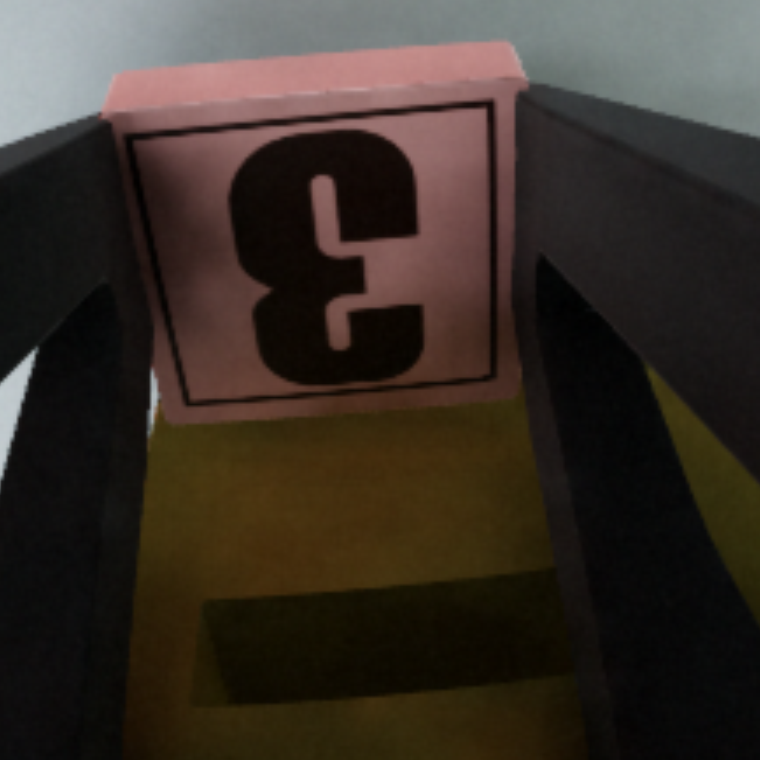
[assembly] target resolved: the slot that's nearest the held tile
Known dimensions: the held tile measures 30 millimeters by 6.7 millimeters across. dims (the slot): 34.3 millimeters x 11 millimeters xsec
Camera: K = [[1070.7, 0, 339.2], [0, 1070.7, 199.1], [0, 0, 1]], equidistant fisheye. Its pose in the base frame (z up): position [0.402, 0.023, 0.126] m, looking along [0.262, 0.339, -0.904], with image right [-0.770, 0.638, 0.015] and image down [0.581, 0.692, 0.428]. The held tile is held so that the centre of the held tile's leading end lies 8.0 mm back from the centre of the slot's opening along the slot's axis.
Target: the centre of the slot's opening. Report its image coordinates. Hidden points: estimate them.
x=423, y=635
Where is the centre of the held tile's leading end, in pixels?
x=340, y=388
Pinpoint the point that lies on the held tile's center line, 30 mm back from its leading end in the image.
x=311, y=73
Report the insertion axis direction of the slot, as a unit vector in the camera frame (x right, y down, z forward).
[0.11, 0.90, 0.43]
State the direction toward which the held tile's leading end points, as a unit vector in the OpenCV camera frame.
[0.07, 0.84, 0.54]
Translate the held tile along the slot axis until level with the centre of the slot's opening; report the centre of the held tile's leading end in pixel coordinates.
x=350, y=459
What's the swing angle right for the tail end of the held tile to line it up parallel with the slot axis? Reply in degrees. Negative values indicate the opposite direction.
-2
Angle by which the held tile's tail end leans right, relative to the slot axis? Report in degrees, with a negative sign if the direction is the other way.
2
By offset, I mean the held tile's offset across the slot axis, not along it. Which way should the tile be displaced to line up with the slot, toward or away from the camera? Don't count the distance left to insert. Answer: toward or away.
toward
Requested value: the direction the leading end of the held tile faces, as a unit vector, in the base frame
[0.58, 0.81, -0.13]
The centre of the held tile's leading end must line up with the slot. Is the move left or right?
right
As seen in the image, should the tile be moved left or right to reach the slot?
Right
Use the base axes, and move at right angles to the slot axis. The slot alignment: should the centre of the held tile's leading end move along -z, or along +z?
+z
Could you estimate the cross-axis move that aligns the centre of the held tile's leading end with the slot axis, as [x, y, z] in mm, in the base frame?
[-4.1, 2.7, 21.9]
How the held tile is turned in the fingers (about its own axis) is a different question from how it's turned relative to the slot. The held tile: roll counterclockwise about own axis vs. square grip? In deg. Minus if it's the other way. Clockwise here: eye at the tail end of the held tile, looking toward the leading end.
1
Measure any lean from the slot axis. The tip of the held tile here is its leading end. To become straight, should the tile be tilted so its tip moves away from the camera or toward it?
It should be tilted so its tip moves toward the camera.
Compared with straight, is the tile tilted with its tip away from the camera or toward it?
It's tilted with its tip away from the camera.
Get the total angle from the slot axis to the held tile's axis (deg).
8°
